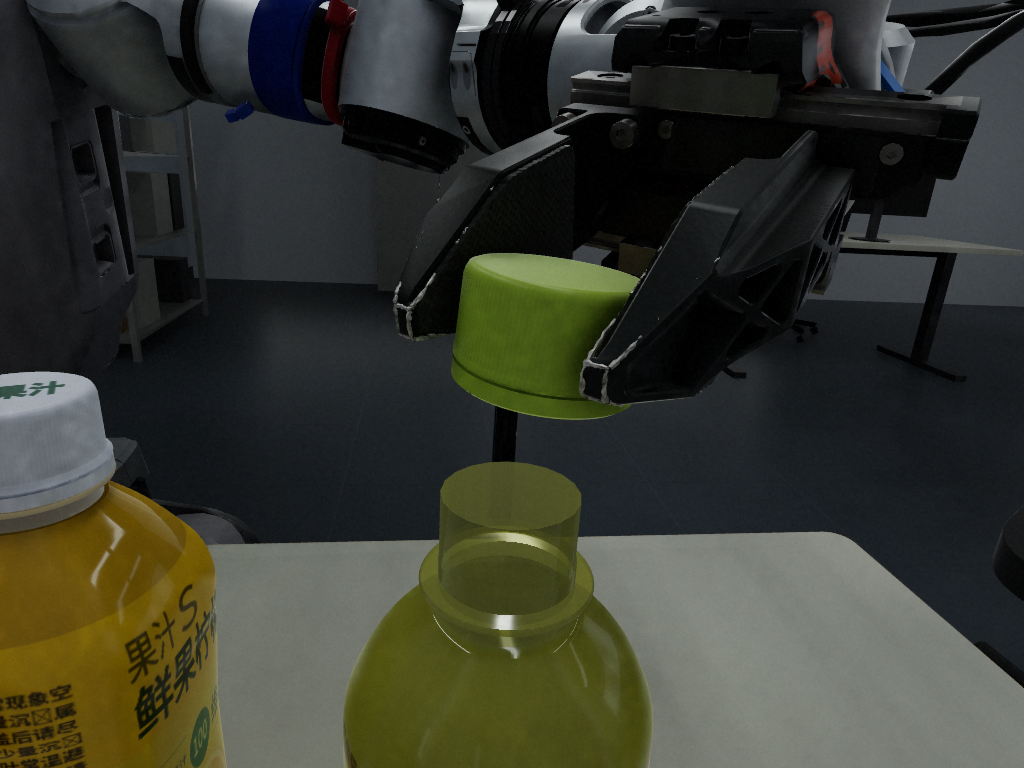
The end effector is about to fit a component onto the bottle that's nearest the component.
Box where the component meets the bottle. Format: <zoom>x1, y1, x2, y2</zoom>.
<zoom>340, 190, 720, 570</zoom>
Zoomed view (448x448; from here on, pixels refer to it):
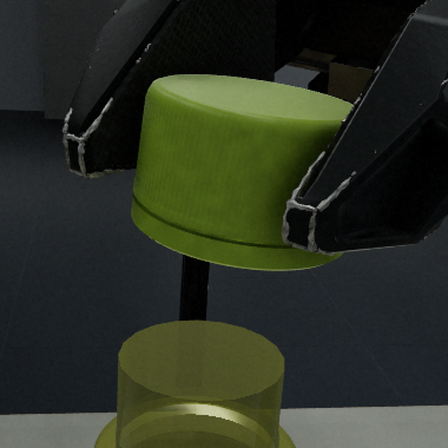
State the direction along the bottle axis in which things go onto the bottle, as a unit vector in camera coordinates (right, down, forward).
[-0.06, 0.95, 0.32]
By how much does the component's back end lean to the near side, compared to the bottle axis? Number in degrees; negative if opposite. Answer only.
1
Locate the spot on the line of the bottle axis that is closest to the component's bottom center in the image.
(210, 224)
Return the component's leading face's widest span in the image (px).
217 px
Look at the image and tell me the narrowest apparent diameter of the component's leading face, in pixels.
73 px
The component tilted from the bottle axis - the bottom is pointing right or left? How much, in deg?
Left, 5 deg
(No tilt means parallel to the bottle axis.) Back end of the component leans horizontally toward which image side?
Right
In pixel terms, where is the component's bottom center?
(237, 227)
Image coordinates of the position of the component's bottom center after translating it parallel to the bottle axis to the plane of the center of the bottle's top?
(227, 359)
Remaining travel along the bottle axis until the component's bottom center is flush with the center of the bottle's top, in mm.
20.2 mm
